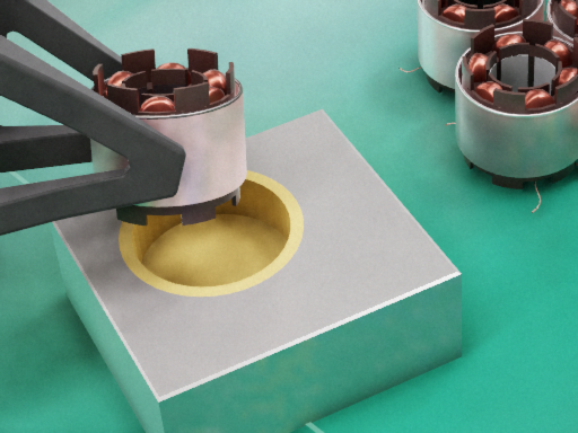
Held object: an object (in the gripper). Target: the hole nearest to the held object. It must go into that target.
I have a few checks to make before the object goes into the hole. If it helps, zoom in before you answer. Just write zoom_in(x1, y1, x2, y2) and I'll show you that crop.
zoom_in(50, 0, 390, 340)
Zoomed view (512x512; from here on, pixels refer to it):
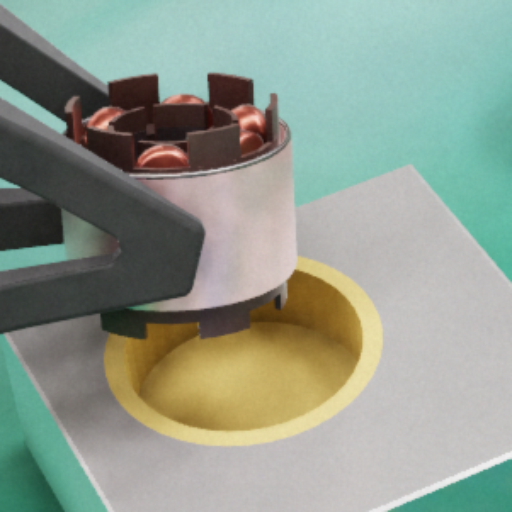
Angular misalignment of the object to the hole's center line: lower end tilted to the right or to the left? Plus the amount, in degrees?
5 deg left
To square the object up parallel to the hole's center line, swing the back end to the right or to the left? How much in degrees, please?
5 deg left
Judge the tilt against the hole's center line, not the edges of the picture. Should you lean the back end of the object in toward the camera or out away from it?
toward
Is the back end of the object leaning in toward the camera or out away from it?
away
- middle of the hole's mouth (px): [243, 345]
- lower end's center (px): [184, 300]
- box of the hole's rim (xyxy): [123, 265, 363, 431]
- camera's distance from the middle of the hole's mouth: 50.1 cm
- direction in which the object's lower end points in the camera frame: [0.03, 0.92, 0.39]
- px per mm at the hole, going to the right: 5.0
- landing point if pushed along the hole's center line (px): [193, 353]
